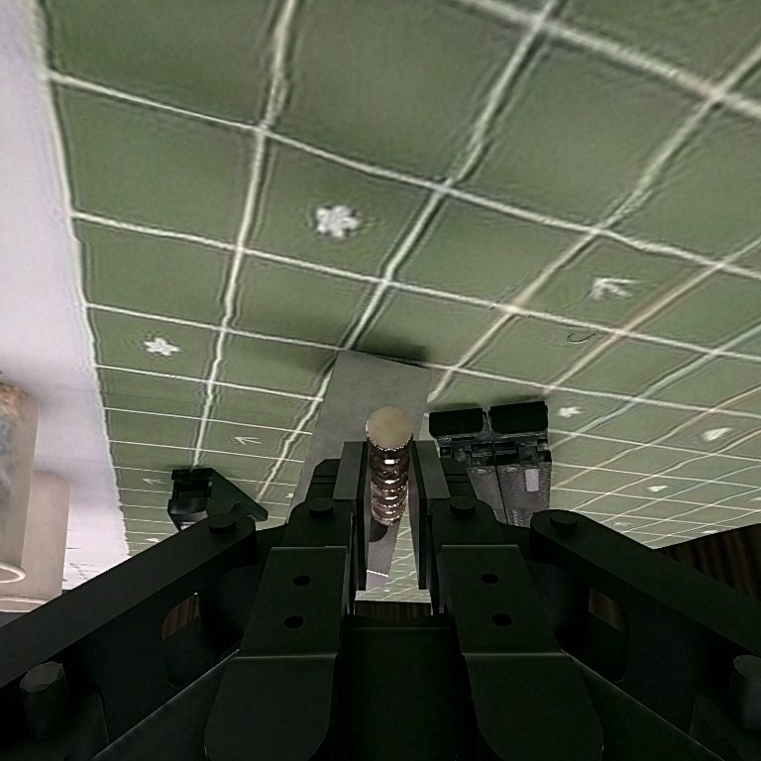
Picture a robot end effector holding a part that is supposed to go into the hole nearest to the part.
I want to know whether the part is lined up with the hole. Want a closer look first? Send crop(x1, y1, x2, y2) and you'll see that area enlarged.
crop(340, 450, 450, 560)
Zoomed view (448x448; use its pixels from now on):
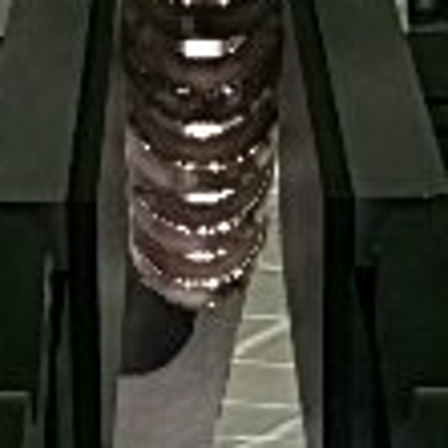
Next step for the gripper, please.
Swing the part's tail end 3° right, pivoting on its leading end. Move the part 6.2 mm left and 3.3 mm down in the image. Then push it straight in.
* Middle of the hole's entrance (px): (126, 305)
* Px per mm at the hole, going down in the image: 11.4
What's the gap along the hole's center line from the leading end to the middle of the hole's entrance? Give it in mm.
Unclear from nearly end-on: about 0 to 13 mm. A look from the side would help.
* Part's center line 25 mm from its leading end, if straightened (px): (218, 187)
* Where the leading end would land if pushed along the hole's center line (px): (197, 269)
